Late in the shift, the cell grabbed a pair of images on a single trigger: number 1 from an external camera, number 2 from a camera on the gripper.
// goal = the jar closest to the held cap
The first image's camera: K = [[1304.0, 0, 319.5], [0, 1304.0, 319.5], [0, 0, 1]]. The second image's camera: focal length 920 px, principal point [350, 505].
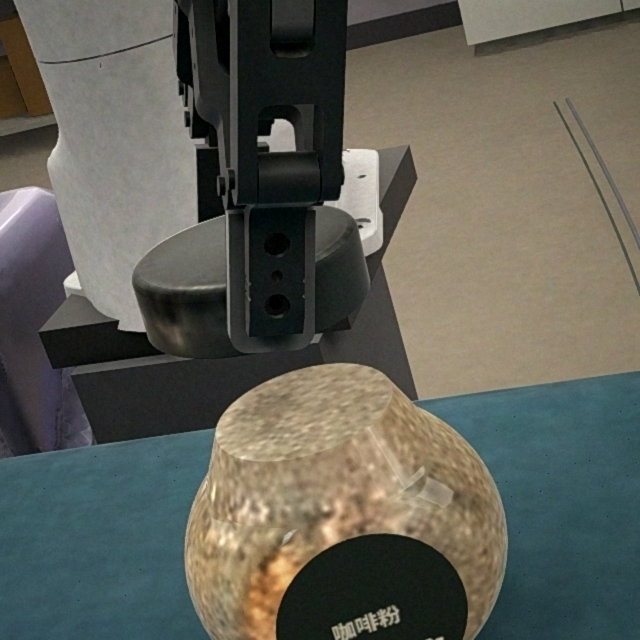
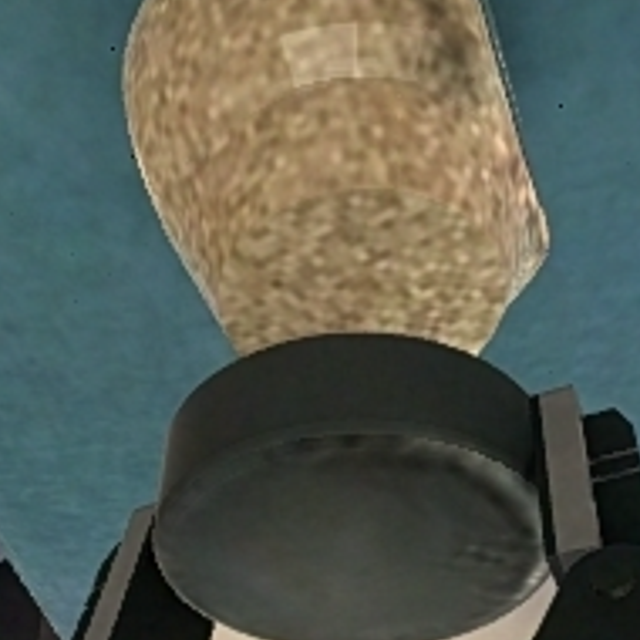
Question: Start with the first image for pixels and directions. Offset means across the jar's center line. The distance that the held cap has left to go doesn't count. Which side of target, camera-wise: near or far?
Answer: Far.
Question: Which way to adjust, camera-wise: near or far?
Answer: Near.
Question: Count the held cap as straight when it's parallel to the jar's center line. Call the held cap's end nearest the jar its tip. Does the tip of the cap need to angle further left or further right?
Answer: Further right
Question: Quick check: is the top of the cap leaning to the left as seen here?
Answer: No.
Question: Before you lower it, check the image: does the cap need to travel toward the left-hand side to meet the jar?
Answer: No
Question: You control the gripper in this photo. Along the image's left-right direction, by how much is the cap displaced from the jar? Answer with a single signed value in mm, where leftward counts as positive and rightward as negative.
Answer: +3 mm
